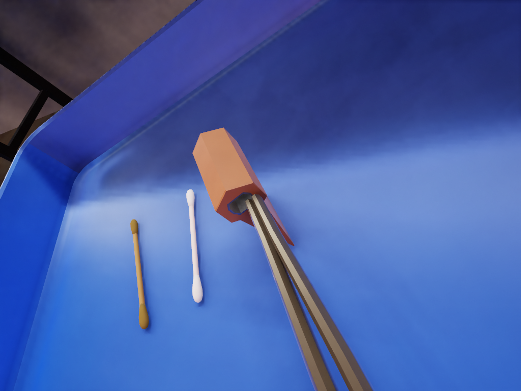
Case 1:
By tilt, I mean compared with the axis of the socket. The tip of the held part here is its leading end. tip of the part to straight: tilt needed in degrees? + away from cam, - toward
-4°

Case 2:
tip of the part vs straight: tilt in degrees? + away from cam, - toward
+4°

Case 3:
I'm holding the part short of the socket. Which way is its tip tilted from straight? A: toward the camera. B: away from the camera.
B

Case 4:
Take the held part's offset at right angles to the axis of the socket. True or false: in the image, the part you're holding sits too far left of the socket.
False
